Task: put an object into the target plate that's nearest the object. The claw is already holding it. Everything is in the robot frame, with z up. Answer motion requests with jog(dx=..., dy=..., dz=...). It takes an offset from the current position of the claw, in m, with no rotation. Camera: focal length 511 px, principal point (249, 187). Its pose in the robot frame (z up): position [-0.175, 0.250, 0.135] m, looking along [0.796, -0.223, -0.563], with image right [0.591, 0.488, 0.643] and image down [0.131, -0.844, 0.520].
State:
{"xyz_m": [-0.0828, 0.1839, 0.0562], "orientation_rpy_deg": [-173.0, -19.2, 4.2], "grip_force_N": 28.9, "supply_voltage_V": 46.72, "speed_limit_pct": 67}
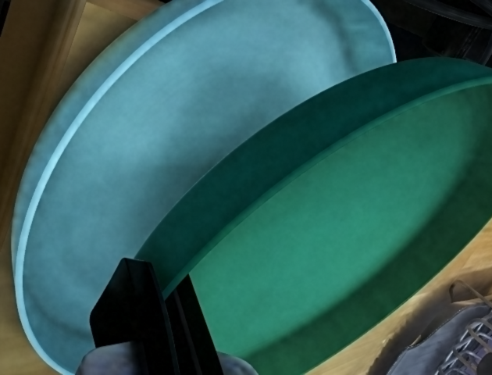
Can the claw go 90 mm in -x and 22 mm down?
jog(dx=-0.0900, dy=0.0000, dz=-0.0220)

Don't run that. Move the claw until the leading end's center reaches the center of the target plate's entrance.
jog(dx=-0.0125, dy=-0.0040, dz=-0.0253)

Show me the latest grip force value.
28.9 N
